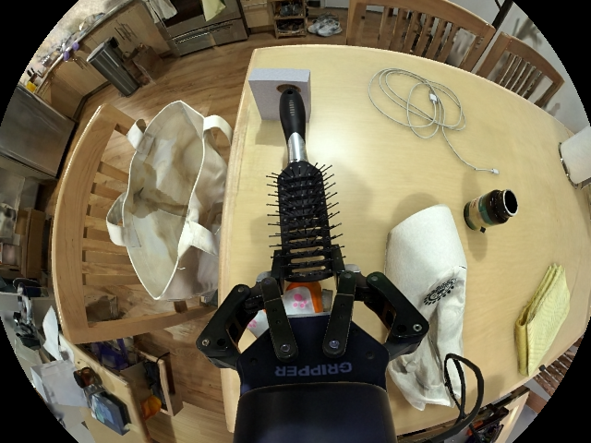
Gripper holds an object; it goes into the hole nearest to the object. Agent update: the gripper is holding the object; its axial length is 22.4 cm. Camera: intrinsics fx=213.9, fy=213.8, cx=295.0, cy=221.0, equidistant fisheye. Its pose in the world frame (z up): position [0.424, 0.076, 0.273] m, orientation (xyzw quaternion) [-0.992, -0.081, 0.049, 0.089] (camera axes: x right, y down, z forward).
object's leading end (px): (289,89)
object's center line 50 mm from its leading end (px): (293,118)
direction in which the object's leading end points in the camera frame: [-0.11, -0.98, 0.19]
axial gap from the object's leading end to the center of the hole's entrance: 3.8 mm
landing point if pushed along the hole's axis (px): (290,87)
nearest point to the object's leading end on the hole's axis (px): (287,91)
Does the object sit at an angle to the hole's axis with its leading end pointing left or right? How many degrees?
left, 15°
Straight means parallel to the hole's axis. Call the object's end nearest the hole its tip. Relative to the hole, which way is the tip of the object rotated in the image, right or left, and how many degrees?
Left, 15 degrees
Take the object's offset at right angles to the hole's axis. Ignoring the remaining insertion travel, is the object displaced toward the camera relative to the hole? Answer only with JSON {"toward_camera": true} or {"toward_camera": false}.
{"toward_camera": true}
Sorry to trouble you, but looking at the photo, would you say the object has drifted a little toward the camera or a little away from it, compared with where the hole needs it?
toward
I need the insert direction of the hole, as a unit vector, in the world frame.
[0.00, 1.00, 0.00]
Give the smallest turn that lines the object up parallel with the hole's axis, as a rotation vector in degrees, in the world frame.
[0, 0, -16]
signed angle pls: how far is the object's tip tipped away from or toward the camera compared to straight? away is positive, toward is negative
+5°
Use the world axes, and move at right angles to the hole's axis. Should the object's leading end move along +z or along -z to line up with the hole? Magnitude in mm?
-z, 4.6 mm
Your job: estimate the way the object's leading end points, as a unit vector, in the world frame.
[-0.27, 0.96, 0.00]
